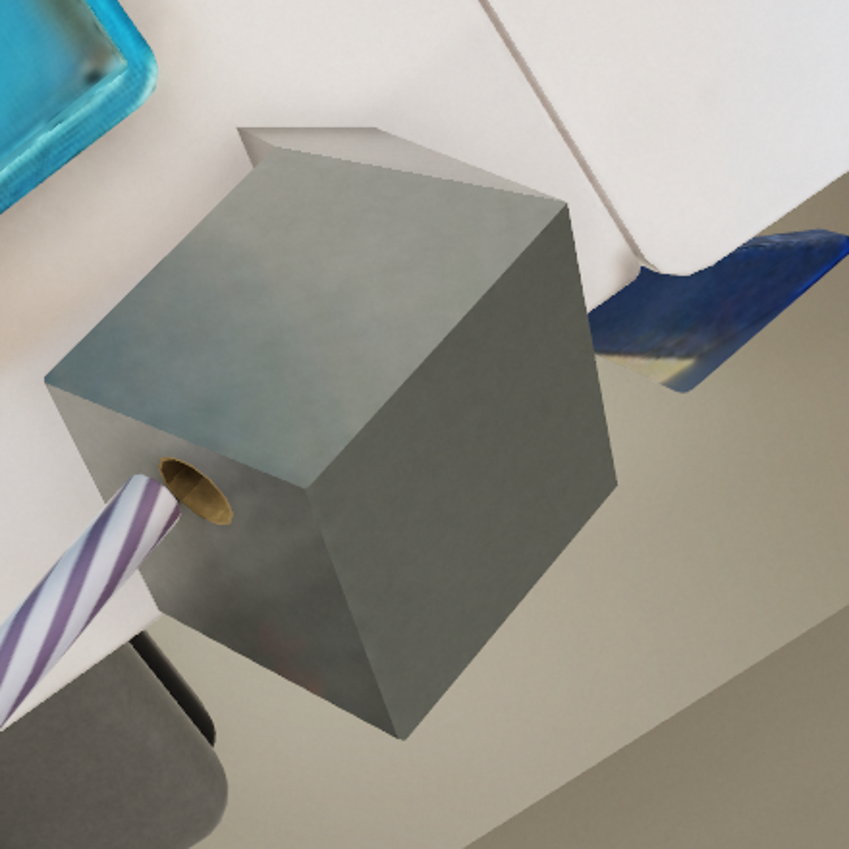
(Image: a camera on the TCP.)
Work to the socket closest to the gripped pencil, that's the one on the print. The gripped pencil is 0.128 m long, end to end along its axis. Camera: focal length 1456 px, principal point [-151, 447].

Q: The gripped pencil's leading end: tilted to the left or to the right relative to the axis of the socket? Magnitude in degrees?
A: Left, 2 deg
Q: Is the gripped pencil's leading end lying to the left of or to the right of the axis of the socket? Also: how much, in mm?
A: Left, 3 mm
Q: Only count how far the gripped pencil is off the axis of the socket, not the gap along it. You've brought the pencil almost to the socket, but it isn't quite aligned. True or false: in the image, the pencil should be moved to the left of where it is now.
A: False
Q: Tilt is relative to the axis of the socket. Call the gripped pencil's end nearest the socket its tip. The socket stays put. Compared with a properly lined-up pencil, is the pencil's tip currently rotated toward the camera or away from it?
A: The tip is rotated 3° away from the camera.
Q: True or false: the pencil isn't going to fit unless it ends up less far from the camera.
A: True
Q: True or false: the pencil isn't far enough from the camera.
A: False
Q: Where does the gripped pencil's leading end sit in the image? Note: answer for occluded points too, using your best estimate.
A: [156, 495]
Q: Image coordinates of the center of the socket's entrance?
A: [195, 491]
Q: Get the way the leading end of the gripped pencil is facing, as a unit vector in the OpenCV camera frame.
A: [0.66, -0.68, 0.31]
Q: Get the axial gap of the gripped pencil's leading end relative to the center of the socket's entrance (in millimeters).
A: 2 mm
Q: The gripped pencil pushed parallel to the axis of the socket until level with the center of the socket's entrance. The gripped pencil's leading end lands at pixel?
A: [168, 482]
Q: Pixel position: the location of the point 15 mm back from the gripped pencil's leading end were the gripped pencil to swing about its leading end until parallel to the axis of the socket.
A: [72, 584]
